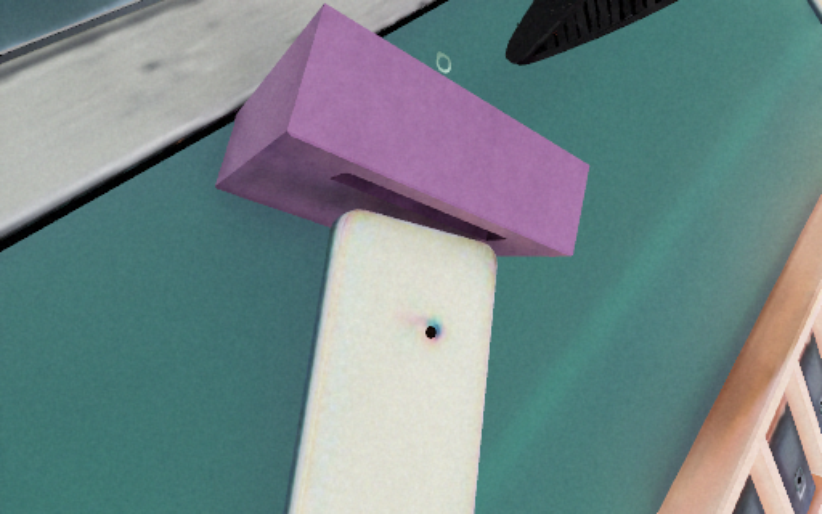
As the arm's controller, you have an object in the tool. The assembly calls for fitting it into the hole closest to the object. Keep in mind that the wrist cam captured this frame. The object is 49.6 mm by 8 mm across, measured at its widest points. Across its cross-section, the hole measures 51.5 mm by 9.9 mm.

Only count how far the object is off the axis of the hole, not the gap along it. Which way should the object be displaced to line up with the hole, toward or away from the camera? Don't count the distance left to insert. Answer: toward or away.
toward
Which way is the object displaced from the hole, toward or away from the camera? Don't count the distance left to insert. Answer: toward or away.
away
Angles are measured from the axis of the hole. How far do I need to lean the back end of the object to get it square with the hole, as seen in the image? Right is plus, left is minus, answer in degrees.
-6.0°
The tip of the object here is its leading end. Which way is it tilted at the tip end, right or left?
left
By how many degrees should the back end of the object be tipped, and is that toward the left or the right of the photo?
6.0°, toward the left.
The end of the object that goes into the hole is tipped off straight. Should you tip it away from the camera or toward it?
toward
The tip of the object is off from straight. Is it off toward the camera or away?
away
